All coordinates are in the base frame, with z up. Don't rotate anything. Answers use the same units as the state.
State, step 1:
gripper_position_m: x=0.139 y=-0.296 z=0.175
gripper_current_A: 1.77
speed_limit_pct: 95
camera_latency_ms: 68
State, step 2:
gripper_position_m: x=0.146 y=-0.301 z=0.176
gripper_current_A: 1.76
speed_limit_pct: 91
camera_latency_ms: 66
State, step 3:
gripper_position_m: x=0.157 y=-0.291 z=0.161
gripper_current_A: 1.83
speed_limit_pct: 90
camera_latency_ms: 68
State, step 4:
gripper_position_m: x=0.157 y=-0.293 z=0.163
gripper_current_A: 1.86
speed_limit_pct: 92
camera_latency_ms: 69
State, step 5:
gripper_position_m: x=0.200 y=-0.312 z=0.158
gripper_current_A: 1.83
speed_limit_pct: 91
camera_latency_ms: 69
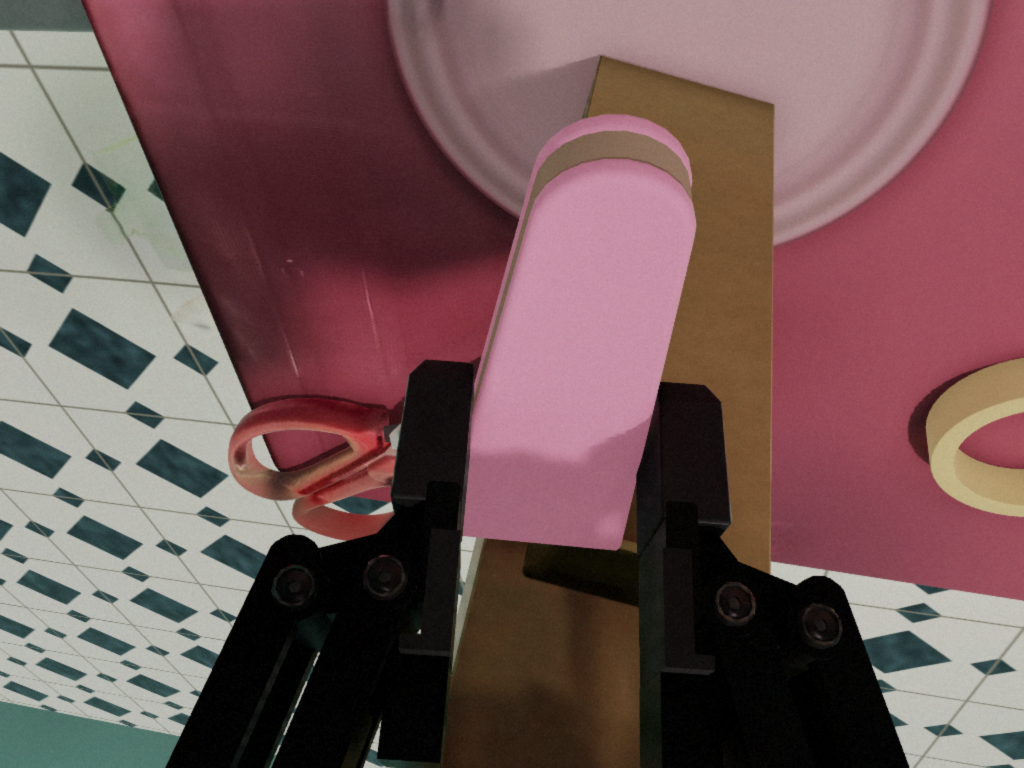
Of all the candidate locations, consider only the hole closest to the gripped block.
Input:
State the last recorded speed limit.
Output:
91%
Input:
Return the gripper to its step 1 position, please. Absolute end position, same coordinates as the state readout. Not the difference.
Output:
x=0.139 y=-0.296 z=0.175
